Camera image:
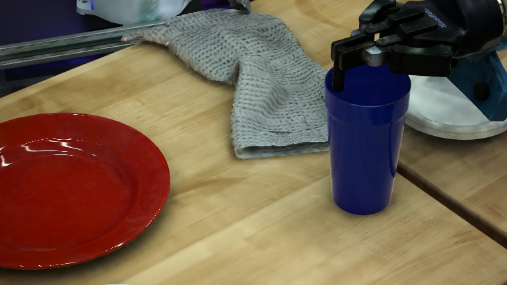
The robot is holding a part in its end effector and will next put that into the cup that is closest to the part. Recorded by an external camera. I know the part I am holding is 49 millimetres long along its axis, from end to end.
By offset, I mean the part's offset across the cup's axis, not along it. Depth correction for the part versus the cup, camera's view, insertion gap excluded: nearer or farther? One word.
farther

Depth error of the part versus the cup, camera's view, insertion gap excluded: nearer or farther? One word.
nearer

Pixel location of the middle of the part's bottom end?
[337, 88]

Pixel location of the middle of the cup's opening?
[367, 81]

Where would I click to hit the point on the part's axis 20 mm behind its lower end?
[339, 72]

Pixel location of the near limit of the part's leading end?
[337, 92]

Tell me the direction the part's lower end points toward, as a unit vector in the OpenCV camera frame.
[-0.02, 0.79, 0.61]

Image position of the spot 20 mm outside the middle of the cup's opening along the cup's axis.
[368, 65]

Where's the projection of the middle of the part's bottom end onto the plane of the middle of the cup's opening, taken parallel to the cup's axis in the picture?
[337, 89]

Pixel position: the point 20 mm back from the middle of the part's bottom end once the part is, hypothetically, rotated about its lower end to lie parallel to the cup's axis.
[338, 72]

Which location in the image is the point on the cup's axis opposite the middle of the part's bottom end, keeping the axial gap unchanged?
[367, 81]
